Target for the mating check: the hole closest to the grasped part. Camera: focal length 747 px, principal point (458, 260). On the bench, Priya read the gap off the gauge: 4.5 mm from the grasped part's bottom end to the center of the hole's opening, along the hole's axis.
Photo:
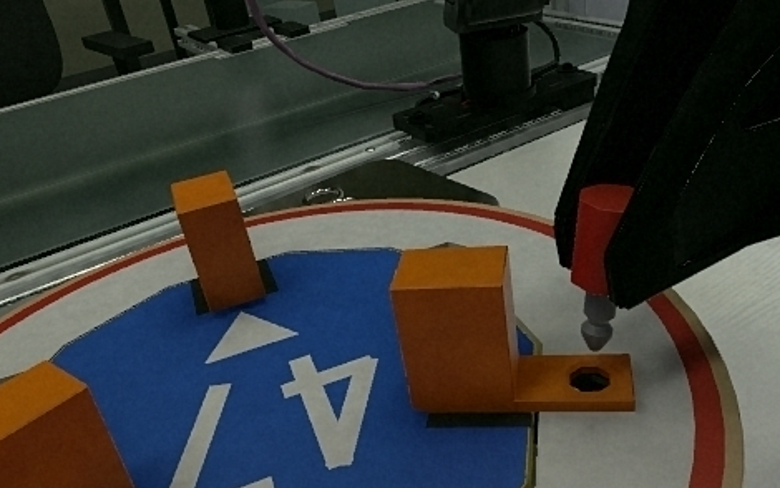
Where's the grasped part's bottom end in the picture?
(594, 348)

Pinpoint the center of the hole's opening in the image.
(589, 375)

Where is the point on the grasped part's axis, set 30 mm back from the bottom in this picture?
(614, 205)

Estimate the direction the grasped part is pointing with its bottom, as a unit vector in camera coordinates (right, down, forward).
[-0.03, 0.88, 0.47]

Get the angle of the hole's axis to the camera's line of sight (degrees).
51°

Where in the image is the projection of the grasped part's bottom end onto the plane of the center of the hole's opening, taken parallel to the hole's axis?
(595, 367)

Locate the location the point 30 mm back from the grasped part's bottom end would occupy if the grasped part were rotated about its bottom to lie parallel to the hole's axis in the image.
(588, 208)

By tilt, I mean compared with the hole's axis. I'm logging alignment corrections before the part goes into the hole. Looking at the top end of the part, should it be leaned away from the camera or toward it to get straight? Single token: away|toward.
toward

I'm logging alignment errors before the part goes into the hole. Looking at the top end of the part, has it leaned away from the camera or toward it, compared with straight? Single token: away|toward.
away

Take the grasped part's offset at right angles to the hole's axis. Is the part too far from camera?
Yes

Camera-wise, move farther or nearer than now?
Nearer
